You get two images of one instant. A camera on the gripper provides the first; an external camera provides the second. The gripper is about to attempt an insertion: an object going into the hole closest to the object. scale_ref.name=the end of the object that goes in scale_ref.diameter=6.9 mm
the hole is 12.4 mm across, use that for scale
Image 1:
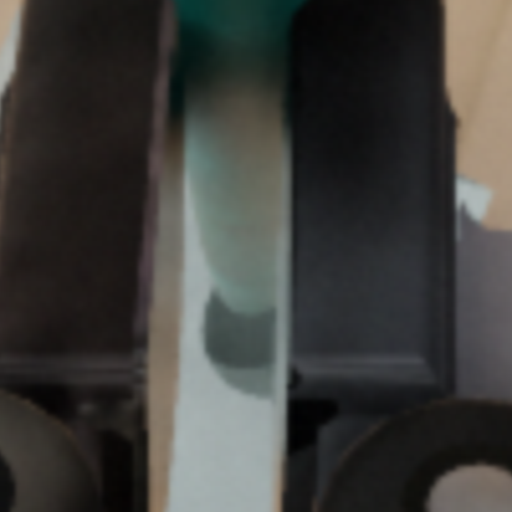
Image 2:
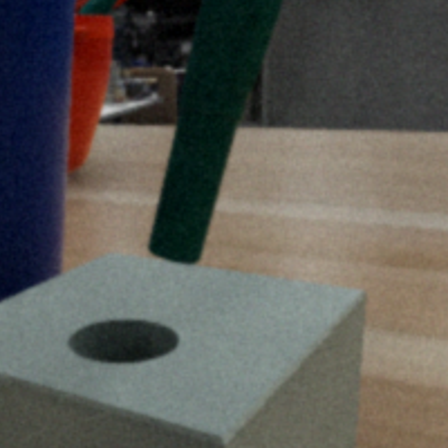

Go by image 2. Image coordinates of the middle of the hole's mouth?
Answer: [123, 339]
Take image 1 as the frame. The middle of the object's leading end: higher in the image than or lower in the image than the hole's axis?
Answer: Higher
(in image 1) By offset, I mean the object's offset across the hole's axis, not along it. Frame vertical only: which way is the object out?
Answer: Toward the top
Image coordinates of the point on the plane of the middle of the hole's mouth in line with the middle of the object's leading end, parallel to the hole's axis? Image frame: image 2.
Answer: [173, 331]
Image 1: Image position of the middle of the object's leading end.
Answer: [251, 280]
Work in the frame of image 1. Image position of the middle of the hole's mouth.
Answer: [272, 327]
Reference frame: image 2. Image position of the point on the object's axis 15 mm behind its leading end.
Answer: [207, 124]
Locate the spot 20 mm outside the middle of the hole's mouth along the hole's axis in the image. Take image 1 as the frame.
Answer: [304, 363]
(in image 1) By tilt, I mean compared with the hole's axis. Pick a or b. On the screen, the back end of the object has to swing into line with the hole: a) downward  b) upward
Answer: a
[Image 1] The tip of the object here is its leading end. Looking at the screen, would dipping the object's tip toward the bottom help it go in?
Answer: No
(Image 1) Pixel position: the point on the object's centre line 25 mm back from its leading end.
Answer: [250, 242]
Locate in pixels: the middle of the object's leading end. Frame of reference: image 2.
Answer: [172, 258]
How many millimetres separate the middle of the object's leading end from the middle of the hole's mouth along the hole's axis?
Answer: 8.7 mm
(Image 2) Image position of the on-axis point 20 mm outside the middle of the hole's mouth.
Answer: [118, 161]
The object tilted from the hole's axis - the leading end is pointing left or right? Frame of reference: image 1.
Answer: Right
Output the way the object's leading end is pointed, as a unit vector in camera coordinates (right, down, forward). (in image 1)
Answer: [-0.06, 0.28, 0.96]
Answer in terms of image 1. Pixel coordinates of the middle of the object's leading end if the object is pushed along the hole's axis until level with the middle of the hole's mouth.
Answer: [238, 267]
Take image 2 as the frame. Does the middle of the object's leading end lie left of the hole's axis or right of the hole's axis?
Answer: Right
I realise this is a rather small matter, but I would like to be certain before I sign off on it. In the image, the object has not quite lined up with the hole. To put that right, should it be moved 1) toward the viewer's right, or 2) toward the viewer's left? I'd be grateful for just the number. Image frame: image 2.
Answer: 2
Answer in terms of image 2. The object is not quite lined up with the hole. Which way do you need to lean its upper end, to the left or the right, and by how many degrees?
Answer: To the left, 15.0°
